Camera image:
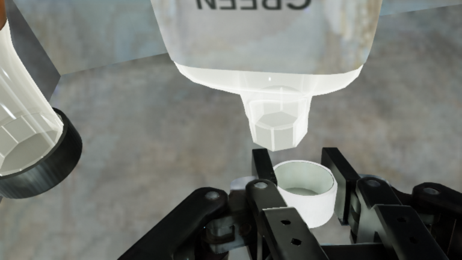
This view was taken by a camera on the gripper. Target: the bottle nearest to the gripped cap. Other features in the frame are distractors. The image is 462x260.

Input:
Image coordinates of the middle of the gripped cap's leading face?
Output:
(302, 177)
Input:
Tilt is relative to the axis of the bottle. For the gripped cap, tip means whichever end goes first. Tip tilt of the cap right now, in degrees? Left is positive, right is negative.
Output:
-3.1°
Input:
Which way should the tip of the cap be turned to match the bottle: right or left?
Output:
Left
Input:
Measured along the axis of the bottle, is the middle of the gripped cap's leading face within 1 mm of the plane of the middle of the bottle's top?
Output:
no
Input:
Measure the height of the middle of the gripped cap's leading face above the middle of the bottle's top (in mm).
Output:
19.1
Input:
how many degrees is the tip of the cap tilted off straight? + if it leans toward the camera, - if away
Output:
-22.4°
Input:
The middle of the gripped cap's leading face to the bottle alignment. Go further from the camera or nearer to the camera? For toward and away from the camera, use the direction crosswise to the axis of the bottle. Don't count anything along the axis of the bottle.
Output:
further
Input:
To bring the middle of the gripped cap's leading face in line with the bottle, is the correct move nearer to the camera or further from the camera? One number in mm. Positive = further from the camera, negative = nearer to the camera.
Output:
11.7
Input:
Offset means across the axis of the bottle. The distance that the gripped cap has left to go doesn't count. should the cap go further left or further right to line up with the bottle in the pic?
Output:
further left
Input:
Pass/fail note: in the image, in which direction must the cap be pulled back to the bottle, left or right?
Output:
Left
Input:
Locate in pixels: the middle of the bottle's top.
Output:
(277, 129)
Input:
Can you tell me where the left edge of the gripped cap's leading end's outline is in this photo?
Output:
(268, 174)
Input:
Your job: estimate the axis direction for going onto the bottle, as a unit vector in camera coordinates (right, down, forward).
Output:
[-0.12, -0.67, -0.73]
